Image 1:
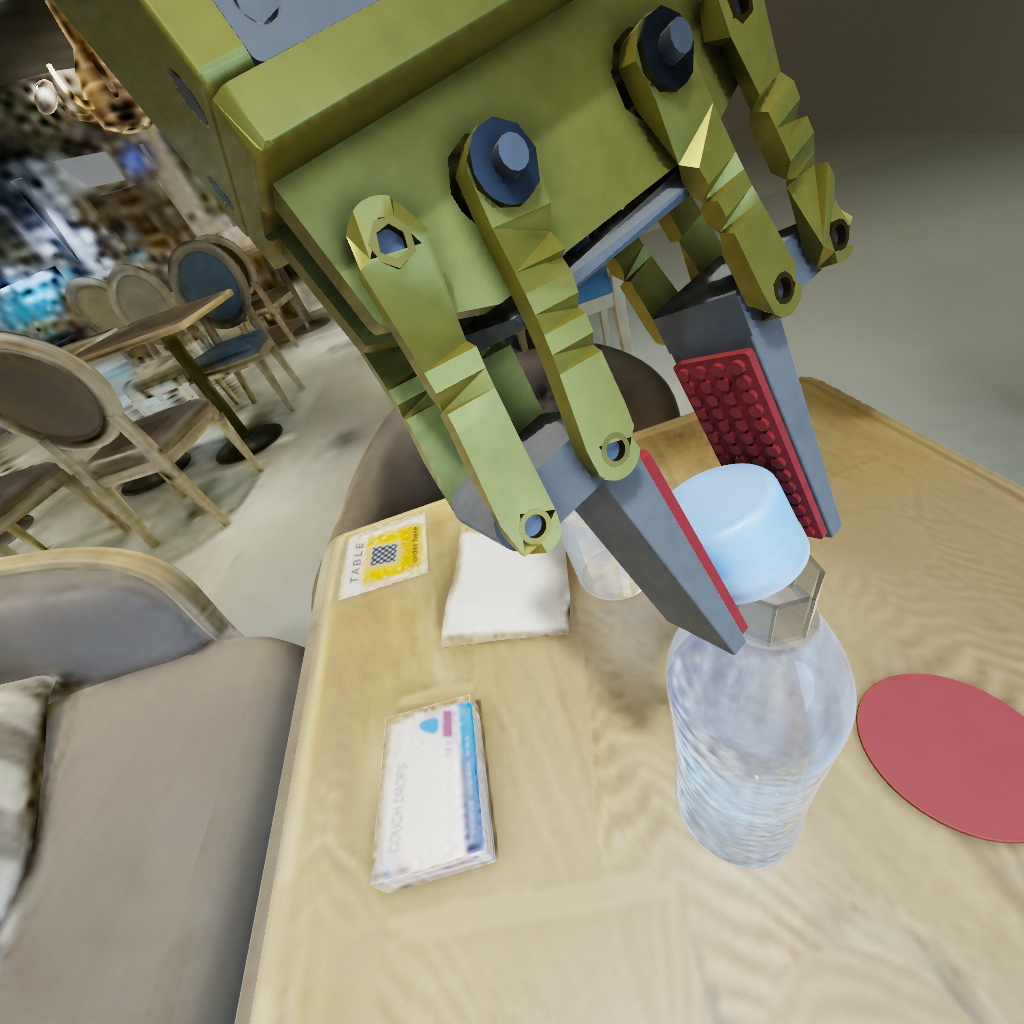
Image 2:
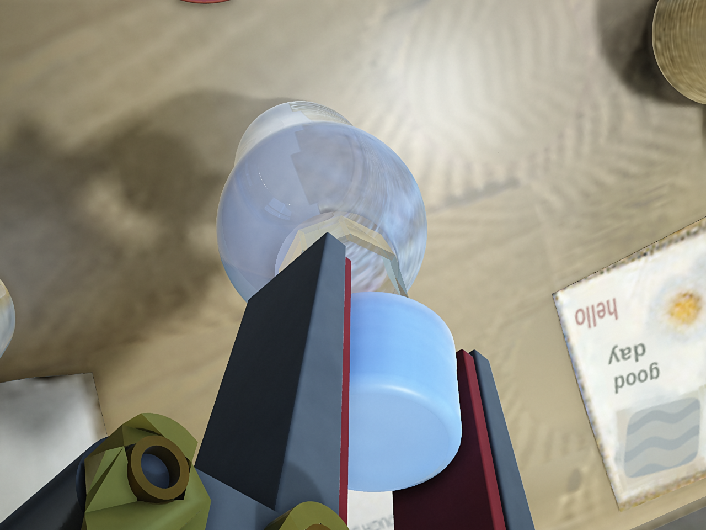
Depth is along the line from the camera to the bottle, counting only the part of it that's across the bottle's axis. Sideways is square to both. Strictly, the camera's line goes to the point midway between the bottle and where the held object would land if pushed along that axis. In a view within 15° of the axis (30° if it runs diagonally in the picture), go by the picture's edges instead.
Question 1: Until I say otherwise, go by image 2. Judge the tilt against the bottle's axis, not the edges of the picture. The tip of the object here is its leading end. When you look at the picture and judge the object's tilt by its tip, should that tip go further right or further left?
The tip should go further left.
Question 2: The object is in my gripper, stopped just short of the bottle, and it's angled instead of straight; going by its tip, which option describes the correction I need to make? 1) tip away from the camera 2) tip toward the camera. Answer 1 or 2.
1
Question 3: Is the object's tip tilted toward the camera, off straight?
Yes.
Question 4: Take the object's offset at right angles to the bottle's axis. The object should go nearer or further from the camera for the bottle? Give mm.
Nearer, 9.0 mm.
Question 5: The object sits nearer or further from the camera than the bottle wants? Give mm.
Further, 9.0 mm.
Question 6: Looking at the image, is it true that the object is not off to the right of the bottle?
No
